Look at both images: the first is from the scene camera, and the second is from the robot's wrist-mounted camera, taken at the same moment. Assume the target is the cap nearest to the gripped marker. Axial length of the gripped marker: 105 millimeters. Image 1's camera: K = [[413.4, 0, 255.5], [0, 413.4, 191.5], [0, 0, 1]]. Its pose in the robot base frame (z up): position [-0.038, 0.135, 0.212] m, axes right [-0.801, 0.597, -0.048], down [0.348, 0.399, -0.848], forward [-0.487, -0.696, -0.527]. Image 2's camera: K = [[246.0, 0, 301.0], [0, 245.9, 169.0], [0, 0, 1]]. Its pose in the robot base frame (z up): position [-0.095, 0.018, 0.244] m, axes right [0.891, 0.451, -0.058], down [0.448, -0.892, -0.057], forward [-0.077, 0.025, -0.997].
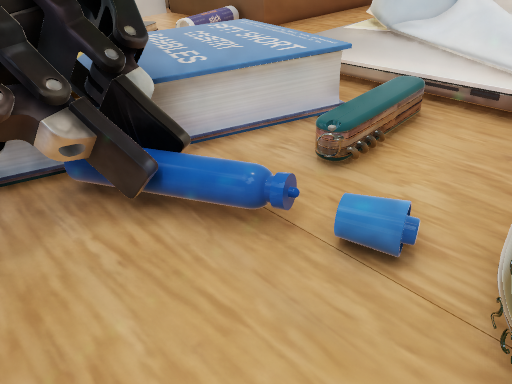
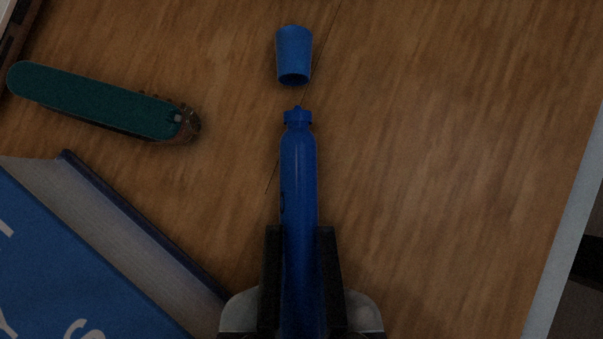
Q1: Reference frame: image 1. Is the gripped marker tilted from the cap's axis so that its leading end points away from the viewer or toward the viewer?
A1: Toward

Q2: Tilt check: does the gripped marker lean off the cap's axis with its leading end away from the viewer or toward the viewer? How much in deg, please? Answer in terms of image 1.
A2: Toward, 2°

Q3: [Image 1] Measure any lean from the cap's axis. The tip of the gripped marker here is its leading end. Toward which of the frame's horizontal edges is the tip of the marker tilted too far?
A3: Toward the top edge

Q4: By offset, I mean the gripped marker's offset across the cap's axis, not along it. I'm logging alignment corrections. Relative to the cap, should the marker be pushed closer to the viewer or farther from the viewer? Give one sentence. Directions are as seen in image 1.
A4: It should be pushed farther from the viewer.

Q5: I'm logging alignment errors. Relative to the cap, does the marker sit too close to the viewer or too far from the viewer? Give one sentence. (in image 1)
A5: It sits too close to the viewer.

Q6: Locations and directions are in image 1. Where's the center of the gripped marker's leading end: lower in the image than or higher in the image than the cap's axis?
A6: Higher

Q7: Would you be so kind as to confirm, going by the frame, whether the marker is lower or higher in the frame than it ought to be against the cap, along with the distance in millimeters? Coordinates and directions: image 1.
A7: Higher, 4.0 mm
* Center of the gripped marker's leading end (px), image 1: (299, 193)
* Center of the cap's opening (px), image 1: (340, 214)
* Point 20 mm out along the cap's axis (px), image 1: (286, 202)
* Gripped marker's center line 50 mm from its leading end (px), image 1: (180, 175)
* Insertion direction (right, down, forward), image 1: [0.89, 0.20, -0.40]
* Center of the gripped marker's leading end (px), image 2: (297, 104)
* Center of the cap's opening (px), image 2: (293, 80)
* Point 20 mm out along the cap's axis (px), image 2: (293, 121)
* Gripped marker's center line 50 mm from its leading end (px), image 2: (298, 216)
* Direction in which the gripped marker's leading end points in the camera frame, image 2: [-0.01, -1.00, -0.01]
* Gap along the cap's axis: 14.1 mm
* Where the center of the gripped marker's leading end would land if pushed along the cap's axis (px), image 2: (297, 74)
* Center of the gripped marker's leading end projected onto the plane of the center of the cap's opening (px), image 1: (339, 202)
